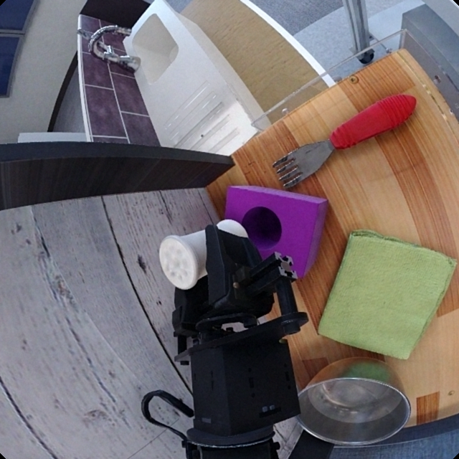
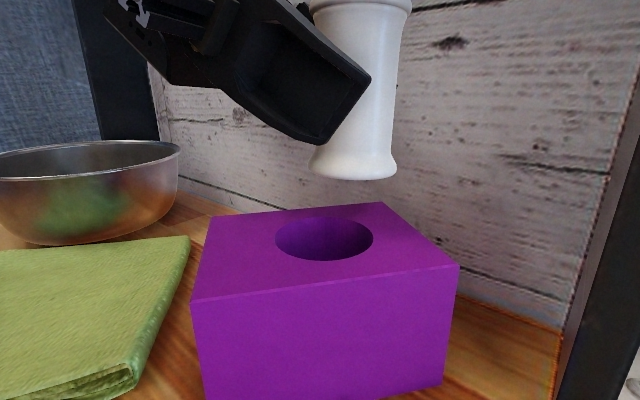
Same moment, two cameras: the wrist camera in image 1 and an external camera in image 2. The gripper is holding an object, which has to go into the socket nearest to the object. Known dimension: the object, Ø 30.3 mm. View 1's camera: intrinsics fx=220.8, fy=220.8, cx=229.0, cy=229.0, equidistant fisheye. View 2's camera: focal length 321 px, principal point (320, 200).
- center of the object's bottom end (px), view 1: (231, 240)
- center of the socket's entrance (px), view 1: (260, 228)
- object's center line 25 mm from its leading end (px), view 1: (207, 250)
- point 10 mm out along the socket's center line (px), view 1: (254, 231)
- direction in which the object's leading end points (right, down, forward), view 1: [0.59, -0.20, 0.78]
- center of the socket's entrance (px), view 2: (323, 235)
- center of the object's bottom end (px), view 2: (351, 170)
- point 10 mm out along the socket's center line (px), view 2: (323, 207)
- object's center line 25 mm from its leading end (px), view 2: (355, 94)
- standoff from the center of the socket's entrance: 19.6 mm
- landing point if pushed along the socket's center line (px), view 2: (350, 223)
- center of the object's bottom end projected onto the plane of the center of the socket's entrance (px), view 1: (245, 235)
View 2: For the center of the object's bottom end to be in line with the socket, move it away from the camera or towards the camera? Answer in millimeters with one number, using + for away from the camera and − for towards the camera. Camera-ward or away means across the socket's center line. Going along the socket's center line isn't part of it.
-10.7
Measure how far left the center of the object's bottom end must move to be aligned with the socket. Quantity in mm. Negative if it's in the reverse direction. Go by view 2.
9.1
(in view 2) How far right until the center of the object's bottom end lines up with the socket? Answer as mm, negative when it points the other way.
-9.1
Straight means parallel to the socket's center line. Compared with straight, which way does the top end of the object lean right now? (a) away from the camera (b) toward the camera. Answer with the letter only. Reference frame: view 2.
a
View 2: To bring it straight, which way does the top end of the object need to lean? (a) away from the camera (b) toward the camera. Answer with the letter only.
b
